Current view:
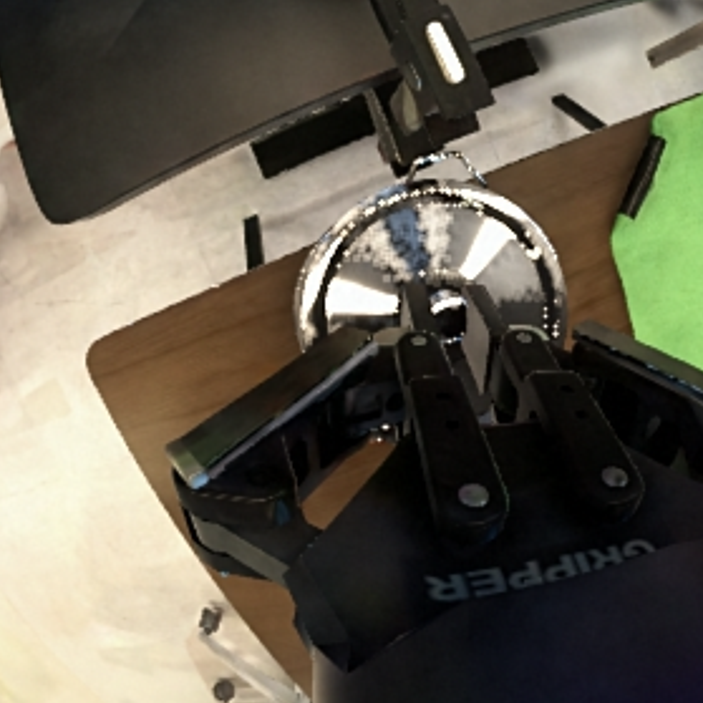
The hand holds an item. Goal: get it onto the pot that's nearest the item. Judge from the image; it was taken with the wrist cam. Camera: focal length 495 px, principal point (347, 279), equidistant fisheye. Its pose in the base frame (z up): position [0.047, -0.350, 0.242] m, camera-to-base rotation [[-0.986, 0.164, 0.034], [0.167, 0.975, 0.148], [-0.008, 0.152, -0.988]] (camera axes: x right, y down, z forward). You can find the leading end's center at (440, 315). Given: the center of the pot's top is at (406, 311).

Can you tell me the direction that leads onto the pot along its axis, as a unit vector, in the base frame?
[0.00, 0.00, -1.00]

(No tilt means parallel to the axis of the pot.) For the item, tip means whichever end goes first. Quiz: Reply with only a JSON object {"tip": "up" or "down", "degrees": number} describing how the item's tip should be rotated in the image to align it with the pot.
{"tip": "up", "degrees": 11}

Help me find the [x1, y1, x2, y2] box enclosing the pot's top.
[294, 198, 514, 414]

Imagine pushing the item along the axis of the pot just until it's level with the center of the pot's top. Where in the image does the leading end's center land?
(423, 294)

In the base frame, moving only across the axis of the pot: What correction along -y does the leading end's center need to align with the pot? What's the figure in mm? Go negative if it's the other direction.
-6

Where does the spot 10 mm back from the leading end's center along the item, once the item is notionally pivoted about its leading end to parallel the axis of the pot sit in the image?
(445, 322)

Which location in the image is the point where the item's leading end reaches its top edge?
(438, 179)

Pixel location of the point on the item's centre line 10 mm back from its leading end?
(445, 316)

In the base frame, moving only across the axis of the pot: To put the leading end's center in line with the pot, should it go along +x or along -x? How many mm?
+x, 9 mm

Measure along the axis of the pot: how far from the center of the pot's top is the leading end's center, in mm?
Can't tell exactly from nearly end-on: about 26 to 49 mm. A side view would settle it.

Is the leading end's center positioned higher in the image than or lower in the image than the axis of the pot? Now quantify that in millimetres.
higher, 8 mm

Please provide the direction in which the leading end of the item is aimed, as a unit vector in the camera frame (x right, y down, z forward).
[0.01, 0.03, 1.00]

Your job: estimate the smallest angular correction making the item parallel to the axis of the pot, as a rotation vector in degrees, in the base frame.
[-11, 2, 0]

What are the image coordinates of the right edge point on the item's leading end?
(565, 313)
